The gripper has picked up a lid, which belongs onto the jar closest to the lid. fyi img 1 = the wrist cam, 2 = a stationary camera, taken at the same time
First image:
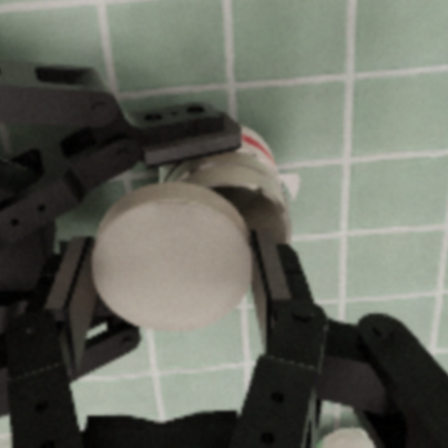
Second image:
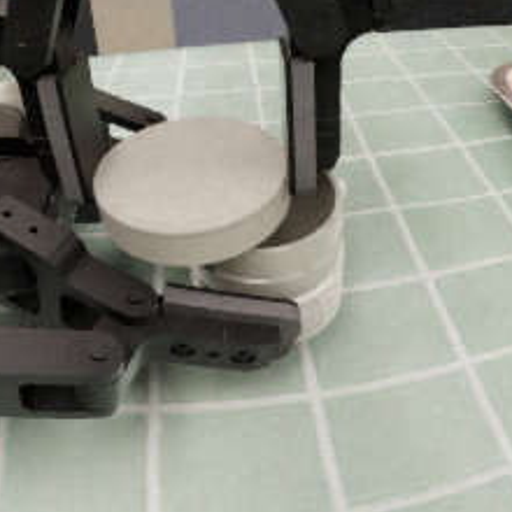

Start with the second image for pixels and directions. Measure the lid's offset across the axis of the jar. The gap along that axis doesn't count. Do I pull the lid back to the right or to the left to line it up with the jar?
right
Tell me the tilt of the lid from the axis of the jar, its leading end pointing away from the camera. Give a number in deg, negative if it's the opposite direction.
-1
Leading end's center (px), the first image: (173, 248)
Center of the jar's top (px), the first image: (226, 237)
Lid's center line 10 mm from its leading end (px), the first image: (172, 267)
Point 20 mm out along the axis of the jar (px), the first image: (232, 278)
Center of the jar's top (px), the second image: (261, 194)
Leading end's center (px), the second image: (194, 198)
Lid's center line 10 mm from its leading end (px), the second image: (189, 169)
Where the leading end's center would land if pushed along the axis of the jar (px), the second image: (195, 203)
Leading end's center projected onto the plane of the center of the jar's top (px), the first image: (173, 244)
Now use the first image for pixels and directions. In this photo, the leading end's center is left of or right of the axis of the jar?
Left
